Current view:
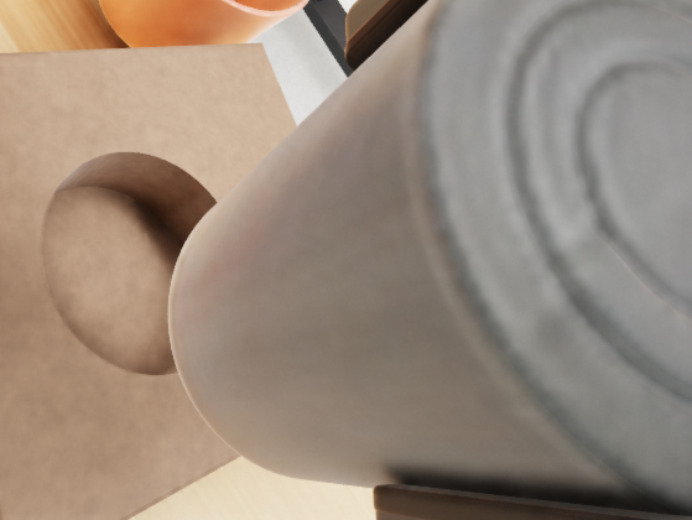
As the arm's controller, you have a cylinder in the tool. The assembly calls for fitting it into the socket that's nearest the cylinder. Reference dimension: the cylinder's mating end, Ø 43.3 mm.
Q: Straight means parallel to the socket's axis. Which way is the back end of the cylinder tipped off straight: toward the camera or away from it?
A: The back end is tipped toward the camera.
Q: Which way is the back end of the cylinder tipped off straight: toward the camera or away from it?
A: The back end is tipped toward the camera.
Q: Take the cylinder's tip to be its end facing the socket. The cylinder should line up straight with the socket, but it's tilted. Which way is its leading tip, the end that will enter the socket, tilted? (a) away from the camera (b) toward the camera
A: a
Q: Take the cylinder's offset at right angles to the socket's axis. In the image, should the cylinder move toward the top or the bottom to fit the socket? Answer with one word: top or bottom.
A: top
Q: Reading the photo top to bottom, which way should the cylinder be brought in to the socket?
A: Toward the top
